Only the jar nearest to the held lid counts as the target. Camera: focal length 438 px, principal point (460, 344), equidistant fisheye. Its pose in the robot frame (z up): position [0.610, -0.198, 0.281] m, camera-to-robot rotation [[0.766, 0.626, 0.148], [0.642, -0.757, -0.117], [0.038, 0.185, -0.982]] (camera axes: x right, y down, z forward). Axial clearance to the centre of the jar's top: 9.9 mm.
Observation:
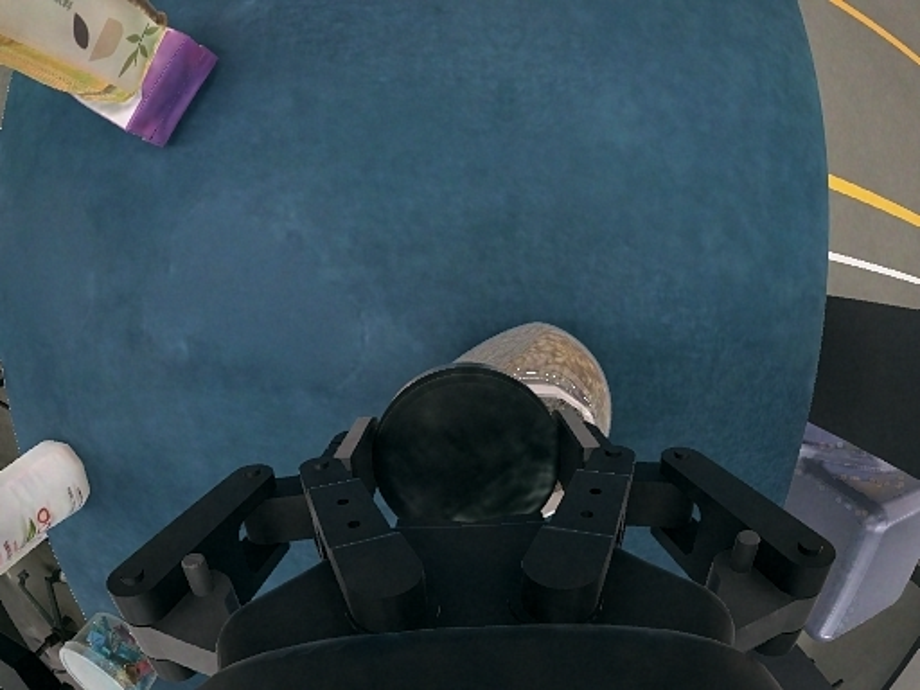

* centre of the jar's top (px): (534, 460)
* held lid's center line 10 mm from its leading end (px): (466, 458)
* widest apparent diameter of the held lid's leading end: 174 px
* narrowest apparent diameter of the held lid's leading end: 164 px
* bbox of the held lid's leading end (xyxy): [378, 362, 552, 526]
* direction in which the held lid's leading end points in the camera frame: [-0.01, -0.08, 1.00]
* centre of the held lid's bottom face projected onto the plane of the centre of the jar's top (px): (464, 438)
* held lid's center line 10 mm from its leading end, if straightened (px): (467, 461)
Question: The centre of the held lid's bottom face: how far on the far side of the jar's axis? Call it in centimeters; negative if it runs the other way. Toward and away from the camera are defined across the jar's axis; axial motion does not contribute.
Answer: -1.79
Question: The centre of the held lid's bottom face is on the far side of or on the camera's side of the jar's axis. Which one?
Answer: camera's side
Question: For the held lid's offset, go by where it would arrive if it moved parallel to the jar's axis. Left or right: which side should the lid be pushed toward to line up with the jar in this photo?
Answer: right
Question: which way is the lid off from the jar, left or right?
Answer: left
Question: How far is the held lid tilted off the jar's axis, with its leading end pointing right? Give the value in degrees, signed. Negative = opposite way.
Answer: 0
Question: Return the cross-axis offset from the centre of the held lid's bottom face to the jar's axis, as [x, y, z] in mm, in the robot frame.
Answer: [27.7, 9.8, 0.0]
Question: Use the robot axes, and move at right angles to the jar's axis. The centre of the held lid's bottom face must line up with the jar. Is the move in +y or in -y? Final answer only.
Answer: +y
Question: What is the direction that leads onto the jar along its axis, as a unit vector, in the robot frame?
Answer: [0.00, 0.00, -1.00]
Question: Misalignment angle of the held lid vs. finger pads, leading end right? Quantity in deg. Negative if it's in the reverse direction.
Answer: 0
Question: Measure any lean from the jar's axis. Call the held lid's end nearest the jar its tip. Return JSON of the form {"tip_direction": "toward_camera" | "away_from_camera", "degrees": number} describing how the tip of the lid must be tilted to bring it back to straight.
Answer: {"tip_direction": "toward_camera", "degrees": 6}
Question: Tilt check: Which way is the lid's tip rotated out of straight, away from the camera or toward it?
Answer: The tip is rotated 6° away from the camera.
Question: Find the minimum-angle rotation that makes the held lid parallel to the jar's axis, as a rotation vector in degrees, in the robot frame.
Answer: [4, 5, 0]
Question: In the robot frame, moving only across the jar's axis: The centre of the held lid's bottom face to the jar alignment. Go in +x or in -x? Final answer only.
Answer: +x
